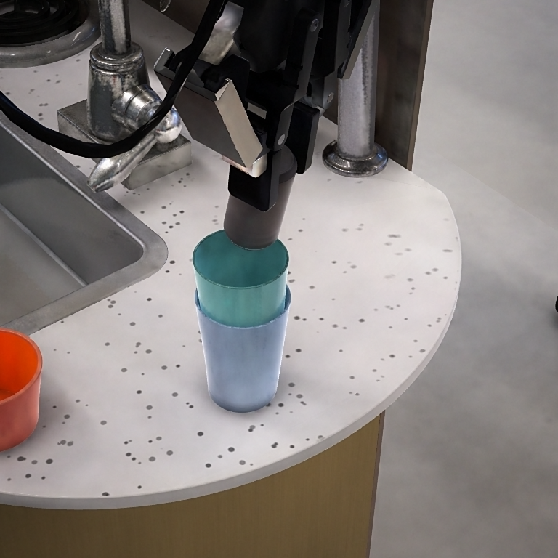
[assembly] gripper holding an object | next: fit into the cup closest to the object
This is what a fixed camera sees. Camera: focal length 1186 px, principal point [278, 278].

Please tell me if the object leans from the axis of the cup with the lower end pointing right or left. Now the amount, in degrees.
Left, 9.2°

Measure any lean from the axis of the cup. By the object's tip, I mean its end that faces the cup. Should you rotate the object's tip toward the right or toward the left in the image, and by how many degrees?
Toward the right, 9.2°
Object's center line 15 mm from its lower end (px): [255, 212]
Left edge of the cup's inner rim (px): [194, 257]
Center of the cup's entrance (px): [240, 257]
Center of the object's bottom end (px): [250, 232]
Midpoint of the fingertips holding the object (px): [266, 179]
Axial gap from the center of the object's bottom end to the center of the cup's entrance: 9.5 mm
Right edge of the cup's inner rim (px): [287, 257]
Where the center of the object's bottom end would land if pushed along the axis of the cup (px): [250, 247]
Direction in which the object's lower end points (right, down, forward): [-0.18, 0.62, 0.77]
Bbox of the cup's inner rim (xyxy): [195, 229, 286, 287]
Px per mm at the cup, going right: 2.0
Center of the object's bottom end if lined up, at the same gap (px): [240, 242]

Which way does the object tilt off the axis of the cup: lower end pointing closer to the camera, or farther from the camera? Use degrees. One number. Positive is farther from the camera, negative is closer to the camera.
+11.6

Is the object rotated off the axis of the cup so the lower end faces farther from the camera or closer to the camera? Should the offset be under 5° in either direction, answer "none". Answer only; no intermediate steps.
Farther

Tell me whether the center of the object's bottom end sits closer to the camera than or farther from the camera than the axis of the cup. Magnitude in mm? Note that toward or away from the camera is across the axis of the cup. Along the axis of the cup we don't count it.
Farther, 7.9 mm

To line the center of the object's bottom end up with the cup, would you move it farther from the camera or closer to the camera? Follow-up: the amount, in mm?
Closer, 7.9 mm
